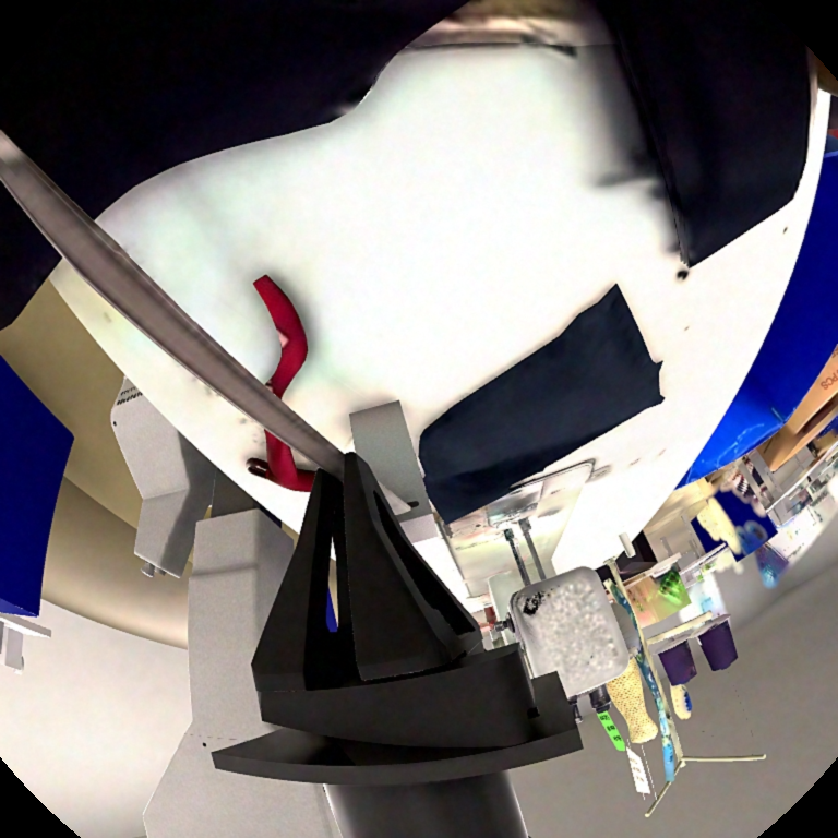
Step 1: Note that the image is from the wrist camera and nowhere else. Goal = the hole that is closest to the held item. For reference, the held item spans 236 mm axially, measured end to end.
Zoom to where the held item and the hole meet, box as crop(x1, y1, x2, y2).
crop(350, 470, 460, 580)
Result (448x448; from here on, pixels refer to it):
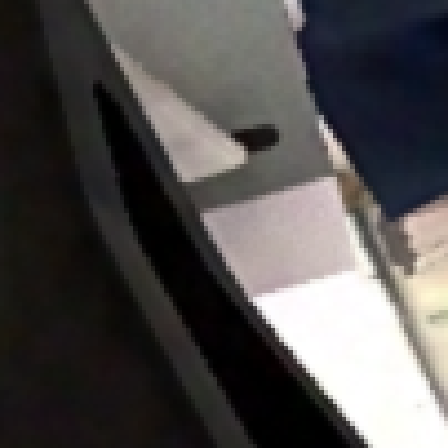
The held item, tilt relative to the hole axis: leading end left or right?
right
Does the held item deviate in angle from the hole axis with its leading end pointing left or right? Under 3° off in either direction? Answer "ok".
right
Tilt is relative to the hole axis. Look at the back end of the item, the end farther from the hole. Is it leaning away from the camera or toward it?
Toward it
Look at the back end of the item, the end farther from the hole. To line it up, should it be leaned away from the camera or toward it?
Away
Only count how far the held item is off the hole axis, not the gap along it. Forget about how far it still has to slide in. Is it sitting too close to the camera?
Yes
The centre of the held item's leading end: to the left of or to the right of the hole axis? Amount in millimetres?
left, 4.2 mm
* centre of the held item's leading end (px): (211, 167)
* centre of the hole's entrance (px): (234, 144)
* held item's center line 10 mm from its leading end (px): (186, 150)
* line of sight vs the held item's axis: 23°
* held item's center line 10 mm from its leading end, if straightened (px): (198, 134)
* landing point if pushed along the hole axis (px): (225, 203)
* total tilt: 15°
